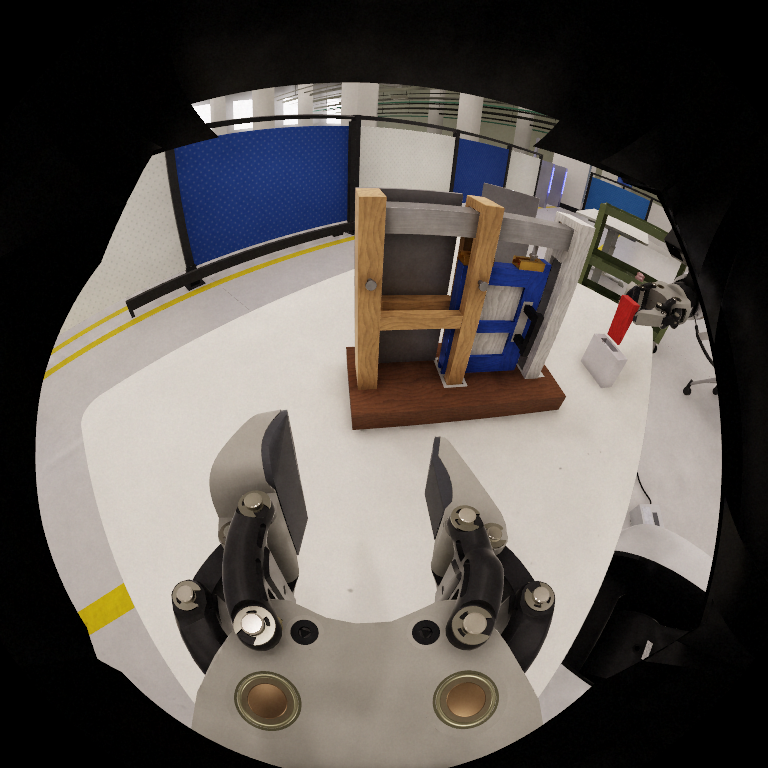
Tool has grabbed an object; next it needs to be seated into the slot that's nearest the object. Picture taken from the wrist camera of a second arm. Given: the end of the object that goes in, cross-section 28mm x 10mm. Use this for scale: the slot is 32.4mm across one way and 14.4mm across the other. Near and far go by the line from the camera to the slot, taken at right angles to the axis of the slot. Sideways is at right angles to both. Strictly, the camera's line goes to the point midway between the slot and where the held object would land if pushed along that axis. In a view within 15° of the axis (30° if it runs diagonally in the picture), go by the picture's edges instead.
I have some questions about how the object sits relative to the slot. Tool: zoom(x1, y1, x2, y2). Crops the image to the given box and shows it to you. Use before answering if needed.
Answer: zoom(570, 270, 670, 370)
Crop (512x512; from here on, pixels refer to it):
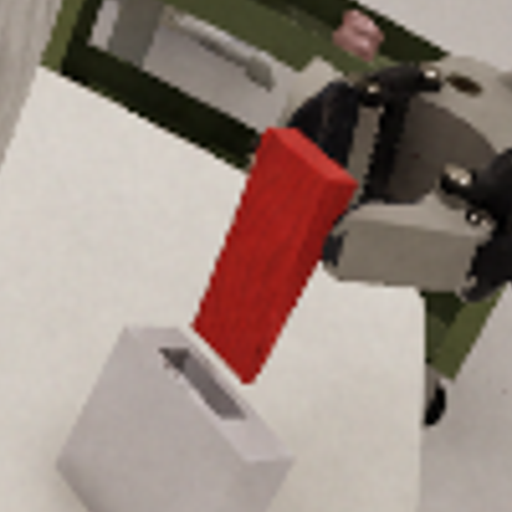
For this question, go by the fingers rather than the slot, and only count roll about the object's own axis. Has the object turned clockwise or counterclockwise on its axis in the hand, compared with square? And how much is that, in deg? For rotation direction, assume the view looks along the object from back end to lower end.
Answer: Clockwise, 0.7°
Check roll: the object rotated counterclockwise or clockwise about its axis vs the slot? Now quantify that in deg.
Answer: Clockwise, 0.8°
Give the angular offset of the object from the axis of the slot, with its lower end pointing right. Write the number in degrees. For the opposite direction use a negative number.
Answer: 1.4
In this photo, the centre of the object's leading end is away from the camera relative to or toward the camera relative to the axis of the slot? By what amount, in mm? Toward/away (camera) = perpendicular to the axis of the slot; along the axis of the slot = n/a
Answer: Hard to tell from this view: probably between 0 mm and 16 mm away. I'd look again from closer, or from another side.
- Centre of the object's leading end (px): [221, 356]
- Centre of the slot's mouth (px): [203, 383]
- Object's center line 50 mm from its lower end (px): [288, 209]
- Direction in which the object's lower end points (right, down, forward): [-0.02, 0.73, 0.69]
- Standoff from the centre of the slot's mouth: 9 mm
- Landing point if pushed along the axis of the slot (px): [208, 381]
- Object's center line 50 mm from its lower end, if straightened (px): [292, 211]
